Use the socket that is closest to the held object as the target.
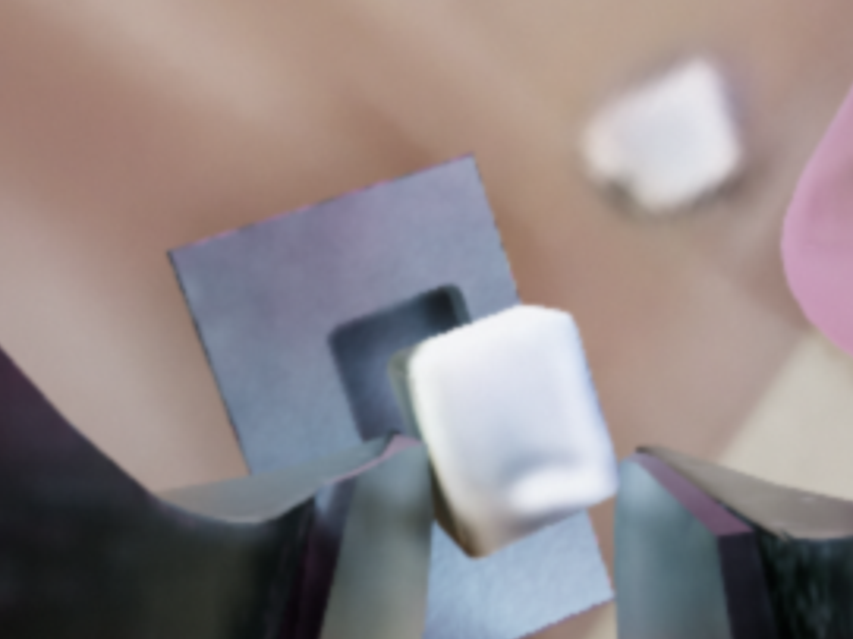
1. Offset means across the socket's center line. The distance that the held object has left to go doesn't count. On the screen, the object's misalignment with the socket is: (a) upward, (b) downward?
(b) downward
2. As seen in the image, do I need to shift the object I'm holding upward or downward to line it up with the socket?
upward
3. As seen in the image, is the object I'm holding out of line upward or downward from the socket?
downward
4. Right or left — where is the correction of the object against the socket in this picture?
Left
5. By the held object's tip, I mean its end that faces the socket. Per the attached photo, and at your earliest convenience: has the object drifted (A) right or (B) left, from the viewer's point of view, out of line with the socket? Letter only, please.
A
